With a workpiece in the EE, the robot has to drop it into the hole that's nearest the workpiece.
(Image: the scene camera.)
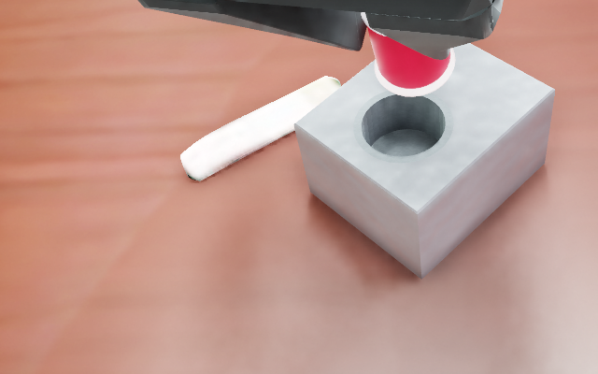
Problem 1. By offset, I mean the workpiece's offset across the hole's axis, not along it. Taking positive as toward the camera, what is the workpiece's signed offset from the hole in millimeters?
-6 mm

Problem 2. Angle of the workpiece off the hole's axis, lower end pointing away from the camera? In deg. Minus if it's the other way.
9

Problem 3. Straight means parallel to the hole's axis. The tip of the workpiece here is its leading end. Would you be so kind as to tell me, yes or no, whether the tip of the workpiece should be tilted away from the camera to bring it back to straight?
No
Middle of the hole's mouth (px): (402,124)
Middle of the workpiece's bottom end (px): (414,64)
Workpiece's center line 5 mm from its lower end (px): (412,53)
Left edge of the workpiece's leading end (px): (374,69)
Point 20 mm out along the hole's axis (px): (399,76)
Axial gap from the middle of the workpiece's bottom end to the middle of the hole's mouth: 18 mm
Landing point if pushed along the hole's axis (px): (417,107)
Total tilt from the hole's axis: 10°
